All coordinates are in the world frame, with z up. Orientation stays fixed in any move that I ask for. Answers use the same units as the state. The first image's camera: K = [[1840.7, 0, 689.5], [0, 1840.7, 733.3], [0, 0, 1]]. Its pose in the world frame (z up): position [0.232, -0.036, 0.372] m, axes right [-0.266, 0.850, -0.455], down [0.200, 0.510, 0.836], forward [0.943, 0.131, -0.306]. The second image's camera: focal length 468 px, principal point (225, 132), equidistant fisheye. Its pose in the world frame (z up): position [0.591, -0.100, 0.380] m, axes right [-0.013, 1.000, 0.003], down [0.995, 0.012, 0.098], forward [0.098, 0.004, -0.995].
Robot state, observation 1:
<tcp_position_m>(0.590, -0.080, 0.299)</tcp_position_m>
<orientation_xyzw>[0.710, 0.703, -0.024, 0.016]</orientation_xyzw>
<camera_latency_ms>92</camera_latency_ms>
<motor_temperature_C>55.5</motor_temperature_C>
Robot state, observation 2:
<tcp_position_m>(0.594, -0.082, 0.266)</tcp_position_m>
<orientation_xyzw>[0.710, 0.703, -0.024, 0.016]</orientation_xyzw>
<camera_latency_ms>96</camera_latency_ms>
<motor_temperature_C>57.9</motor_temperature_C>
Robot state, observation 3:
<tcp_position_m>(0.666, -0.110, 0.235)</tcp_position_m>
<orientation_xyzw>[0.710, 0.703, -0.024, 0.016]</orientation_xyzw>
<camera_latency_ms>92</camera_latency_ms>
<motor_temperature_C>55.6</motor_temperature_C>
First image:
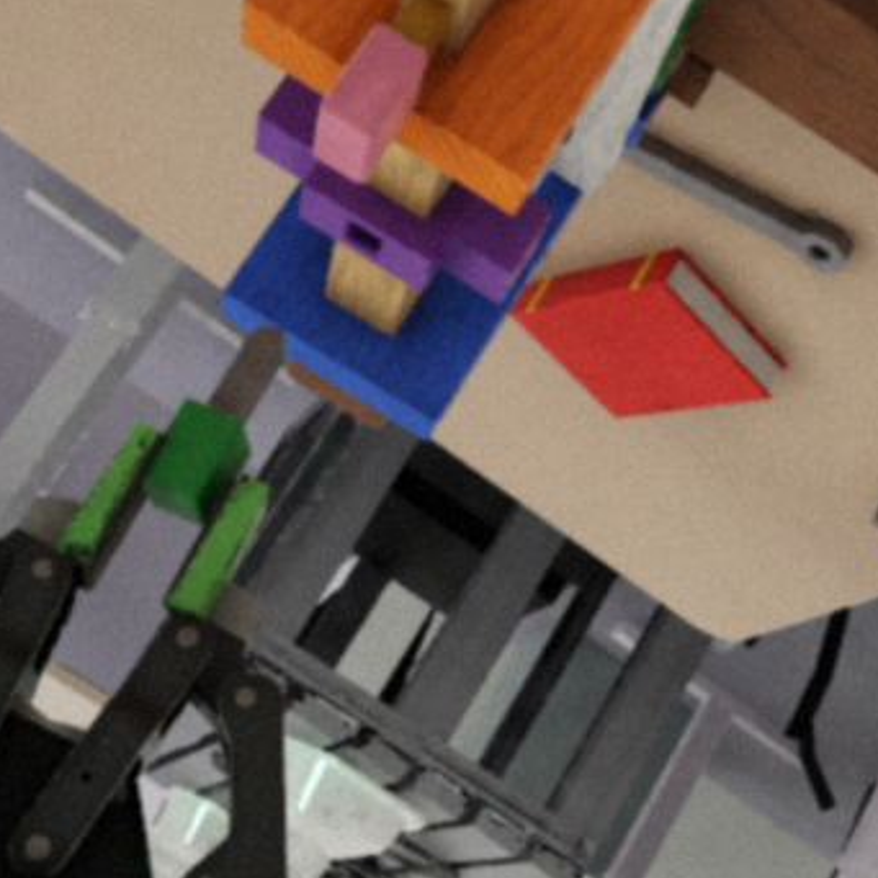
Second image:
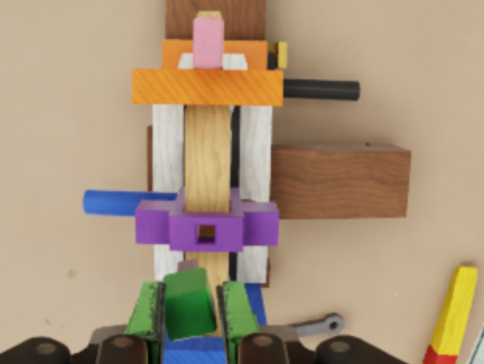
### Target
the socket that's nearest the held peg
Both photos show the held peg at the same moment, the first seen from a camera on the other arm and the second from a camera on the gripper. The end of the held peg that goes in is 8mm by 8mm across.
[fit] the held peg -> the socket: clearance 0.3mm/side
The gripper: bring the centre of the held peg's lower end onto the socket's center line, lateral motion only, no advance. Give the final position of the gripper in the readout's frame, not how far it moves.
(0.663, -0.105, 0.235)
